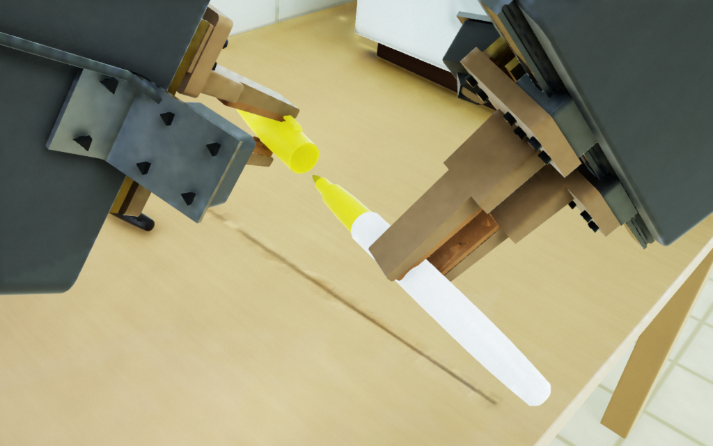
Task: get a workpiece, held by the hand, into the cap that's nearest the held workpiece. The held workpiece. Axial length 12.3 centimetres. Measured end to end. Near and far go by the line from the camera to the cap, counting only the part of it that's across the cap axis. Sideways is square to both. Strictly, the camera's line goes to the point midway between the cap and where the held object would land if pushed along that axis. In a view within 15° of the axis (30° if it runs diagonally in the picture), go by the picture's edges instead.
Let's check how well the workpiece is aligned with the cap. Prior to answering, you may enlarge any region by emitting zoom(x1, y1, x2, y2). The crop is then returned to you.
zoom(270, 130, 370, 230)
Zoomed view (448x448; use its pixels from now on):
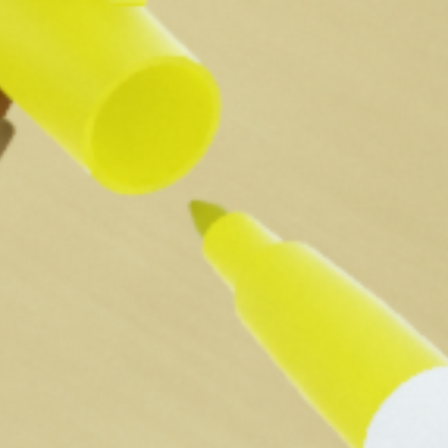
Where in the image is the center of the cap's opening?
(152, 125)
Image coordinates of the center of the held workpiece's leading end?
(193, 204)
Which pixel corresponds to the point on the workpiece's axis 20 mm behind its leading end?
(317, 323)
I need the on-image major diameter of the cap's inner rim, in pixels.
138 px
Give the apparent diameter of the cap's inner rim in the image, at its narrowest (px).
103 px
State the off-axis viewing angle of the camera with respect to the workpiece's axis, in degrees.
43.4 degrees
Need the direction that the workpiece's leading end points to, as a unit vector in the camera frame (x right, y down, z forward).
[-0.54, -0.52, 0.66]
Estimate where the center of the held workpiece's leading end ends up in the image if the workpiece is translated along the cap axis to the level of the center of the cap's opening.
(171, 182)
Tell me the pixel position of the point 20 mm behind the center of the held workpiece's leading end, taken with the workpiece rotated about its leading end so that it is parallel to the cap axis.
(315, 324)
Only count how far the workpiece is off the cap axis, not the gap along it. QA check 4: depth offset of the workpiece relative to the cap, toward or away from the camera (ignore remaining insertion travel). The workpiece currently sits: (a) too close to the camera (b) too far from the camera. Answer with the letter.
b
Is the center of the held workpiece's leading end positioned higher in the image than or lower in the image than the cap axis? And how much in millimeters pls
Lower, 2 mm
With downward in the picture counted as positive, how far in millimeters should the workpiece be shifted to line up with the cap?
-2 mm
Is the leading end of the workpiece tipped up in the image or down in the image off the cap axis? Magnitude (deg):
Down, 0.4 degrees
